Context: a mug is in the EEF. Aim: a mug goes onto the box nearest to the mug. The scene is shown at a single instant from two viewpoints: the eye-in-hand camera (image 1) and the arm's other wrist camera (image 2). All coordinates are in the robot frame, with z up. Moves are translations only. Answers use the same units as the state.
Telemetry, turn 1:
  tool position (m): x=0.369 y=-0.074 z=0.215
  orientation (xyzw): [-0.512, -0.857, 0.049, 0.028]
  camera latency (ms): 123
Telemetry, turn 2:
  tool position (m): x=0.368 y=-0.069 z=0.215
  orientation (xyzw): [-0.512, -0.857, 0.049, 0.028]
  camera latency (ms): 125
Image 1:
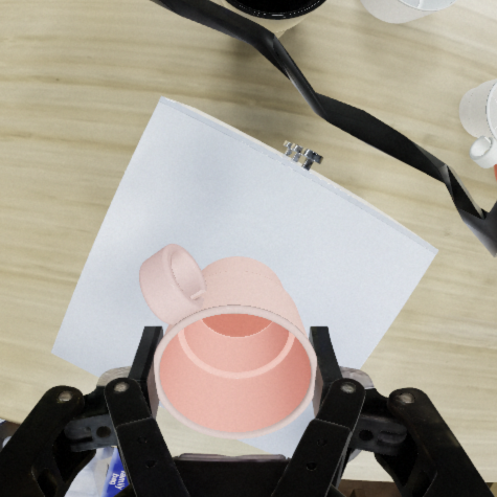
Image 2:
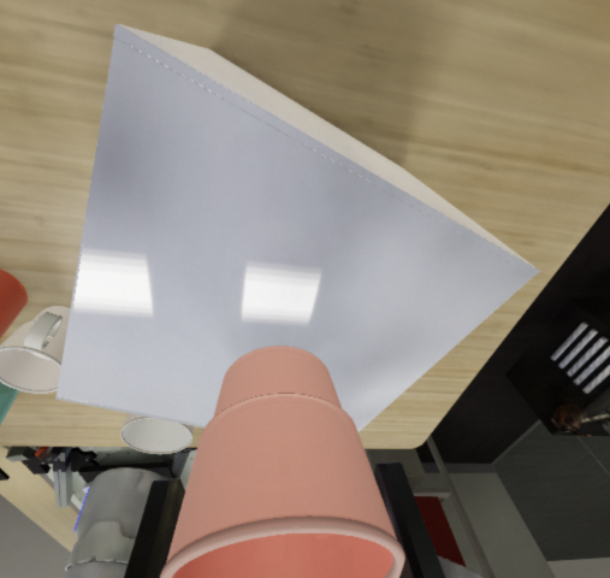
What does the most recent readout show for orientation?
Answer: [-0.512, -0.857, 0.049, 0.028]
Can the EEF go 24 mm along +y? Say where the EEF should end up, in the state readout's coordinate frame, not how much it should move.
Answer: x=0.368 y=-0.045 z=0.215
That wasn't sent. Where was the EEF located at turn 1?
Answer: x=0.369 y=-0.074 z=0.215
